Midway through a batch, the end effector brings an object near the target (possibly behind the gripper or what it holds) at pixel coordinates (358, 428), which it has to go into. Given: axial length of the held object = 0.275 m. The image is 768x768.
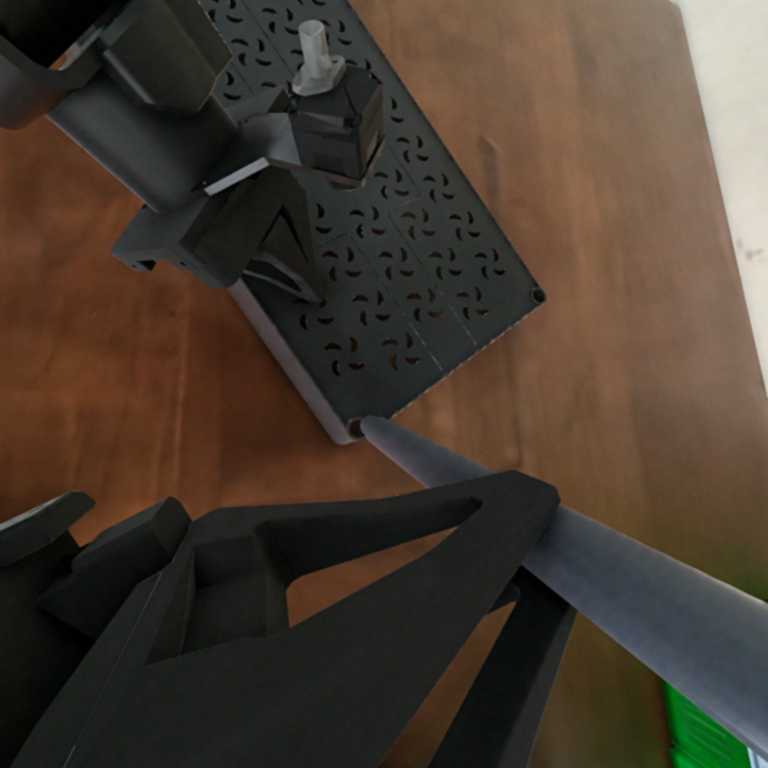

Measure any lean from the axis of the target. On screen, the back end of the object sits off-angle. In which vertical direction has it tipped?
Down
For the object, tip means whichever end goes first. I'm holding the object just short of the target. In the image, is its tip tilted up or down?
Up
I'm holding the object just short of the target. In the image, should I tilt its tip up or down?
Down
